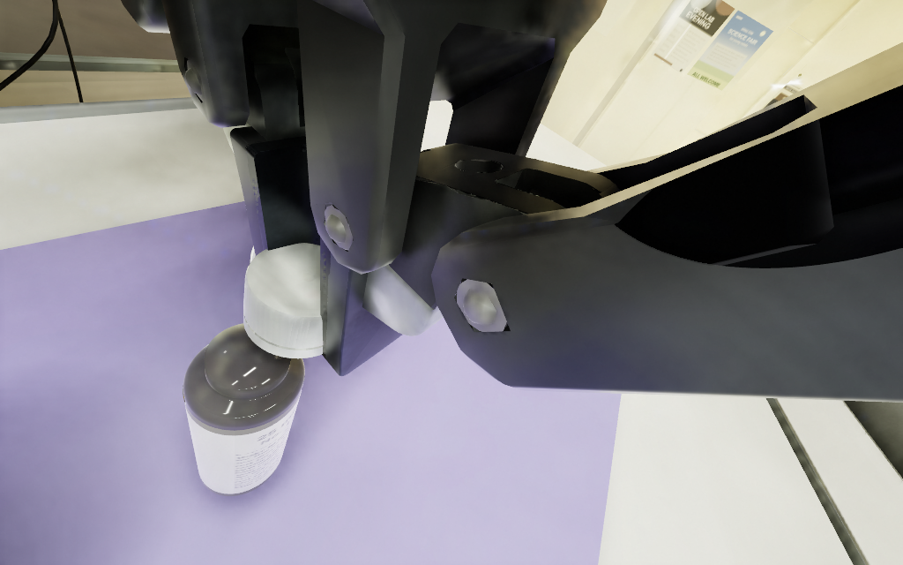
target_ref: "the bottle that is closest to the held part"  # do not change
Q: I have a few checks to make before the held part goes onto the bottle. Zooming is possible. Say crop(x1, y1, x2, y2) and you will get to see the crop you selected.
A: crop(50, 180, 360, 490)
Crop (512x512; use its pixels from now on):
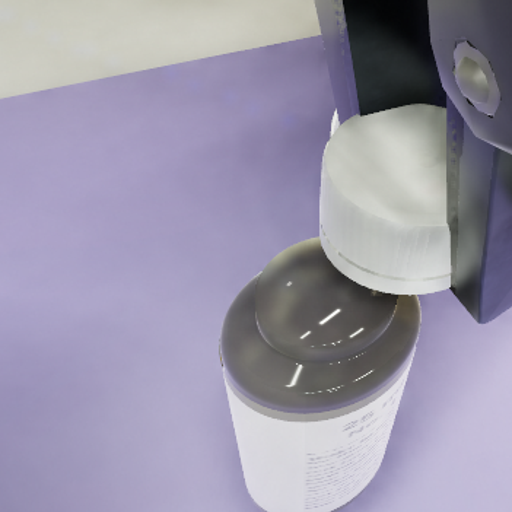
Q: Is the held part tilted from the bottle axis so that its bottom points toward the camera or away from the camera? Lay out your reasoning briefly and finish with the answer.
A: Bottom at x=413, y=227
10 mm back along its center line: x=423, y=177
If it were straight, that would be at x=424, y=179
The difference has a component of 1.8 px away from the camera
At about 6.02 px/mm, that's 1.8 / 6.02 = 0.3 mm
Its top leans asin(0.3 / 10) = 2° that way, so its bottom points toward the camera
Answer: toward
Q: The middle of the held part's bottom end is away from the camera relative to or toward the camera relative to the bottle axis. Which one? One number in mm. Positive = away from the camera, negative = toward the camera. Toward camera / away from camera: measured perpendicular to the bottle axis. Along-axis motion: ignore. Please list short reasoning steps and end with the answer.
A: Bottom at x=413, y=227, bottle at x=331, y=285
Gap along the axis ≈ 6.9 mm
Pushed straight on, it lands at x=407, y=256
Its miss has a component of 32.7 px away from the camera
Scale that way ≈ 6.32 px/mm
Offset = 32.7 / 6.32 = 5.2 mm
Answer: +5.2
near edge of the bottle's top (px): x=319, y=344
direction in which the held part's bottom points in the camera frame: [-0.40, 0.69, 0.60]
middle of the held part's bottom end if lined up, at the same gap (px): x=334, y=255
